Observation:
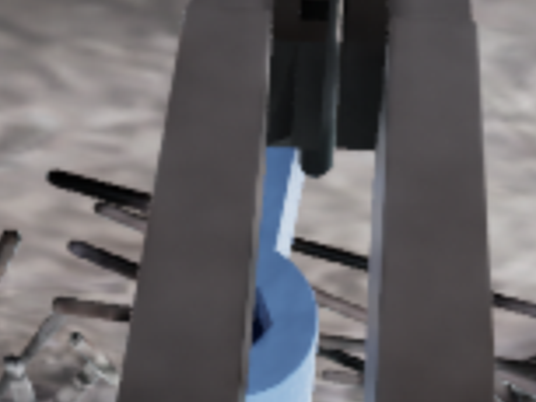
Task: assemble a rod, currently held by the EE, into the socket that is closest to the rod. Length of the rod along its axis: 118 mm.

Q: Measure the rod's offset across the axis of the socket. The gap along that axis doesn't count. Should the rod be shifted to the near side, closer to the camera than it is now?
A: Yes

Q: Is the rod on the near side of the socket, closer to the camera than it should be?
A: No

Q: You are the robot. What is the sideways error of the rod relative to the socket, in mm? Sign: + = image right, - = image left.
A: +9 mm
